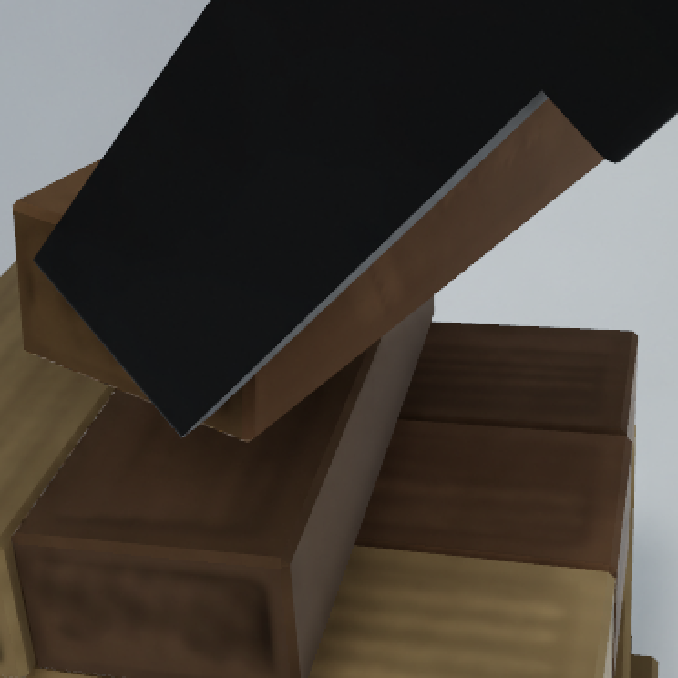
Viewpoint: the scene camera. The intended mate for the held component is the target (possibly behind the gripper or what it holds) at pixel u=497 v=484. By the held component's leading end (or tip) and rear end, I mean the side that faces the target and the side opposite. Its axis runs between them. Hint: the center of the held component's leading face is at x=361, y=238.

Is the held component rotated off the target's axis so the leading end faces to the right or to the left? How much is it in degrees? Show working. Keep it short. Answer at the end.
Leading end at x=361, y=238
10 mm back along its center line: x=367, y=134
If it were straight, that would be at x=354, y=132
The difference has a component of 12.6 px to the right
At about 11.62 px/mm, that's 12.6 / 11.62 = 1.1 mm
Its rear end leans asin(1.1 / 10) = 6° that way, so its leading end points to the left
So: Left, 6 degrees
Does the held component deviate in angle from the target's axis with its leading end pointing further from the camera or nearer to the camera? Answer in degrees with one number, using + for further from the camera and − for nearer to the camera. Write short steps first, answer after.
Leading end at x=361, y=238
10 mm back along its center line: x=367, y=134
If it were straight, that would be at x=354, y=132
The difference has a component of 2.0 px nearer to the camera
At about 3.77 px/mm, that's 2.0 / 3.77 = 0.5 mm
Its rear end leans asin(0.5 / 10) = 3° that way, so its leading end points further from the camera
So: 3
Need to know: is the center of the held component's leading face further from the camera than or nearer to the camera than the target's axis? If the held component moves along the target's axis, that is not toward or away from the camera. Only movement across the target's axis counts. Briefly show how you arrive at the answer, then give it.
Leading end at x=361, y=238, target at x=497, y=484
Gap along the axis ≈ 21.9 mm
Pushed straight on, it lands at x=373, y=446
Its miss has a component of 40.8 px further from the camera
Scale that way ≈ 5.67 px/mm
Offset = 40.8 / 5.67 = 7.2 mm
So: Further
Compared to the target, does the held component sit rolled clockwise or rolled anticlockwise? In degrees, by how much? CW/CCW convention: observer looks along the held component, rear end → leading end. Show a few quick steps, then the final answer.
Across its leading end, its midline runs from x=260, y=207 to x=471, y=271
Matched to the target, that would run from x=243, y=222 to x=484, y=254
So it's rolled about 19° clockwise
So: Clockwise, 19 degrees
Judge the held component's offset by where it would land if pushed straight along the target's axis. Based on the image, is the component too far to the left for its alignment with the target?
Yes
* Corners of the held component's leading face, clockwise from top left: x=18, y=353, x=431, y=104, x=623, y=149, x=249, y=449
